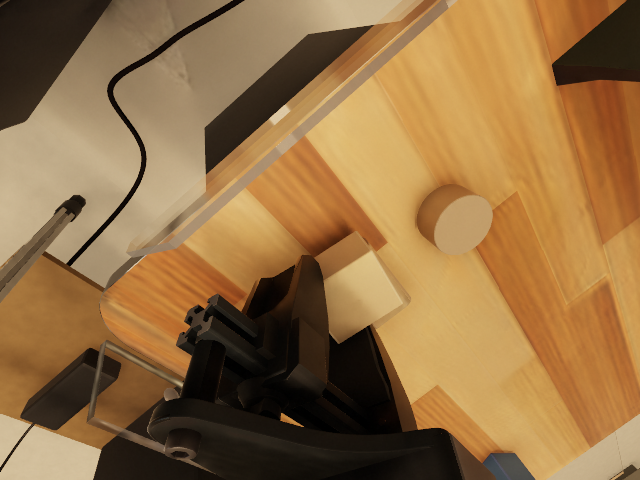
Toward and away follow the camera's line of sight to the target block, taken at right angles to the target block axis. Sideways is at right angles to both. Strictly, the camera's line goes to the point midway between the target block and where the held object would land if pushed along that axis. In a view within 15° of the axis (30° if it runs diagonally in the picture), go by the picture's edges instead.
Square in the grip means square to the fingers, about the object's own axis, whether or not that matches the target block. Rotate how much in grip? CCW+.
+6°

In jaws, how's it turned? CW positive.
+6°

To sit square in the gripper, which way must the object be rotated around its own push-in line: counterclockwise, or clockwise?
It must be rotated counterclockwise, by 6 degrees.

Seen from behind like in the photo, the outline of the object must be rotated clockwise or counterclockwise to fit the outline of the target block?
counterclockwise

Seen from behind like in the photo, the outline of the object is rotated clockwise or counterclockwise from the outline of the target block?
clockwise

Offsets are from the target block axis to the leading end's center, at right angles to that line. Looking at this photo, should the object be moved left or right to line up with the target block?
It should be moved right.

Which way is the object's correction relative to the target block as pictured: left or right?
Right

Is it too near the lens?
Yes

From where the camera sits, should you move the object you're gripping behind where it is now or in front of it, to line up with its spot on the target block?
Behind

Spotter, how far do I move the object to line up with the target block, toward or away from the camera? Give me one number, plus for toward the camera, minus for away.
-19.3 mm
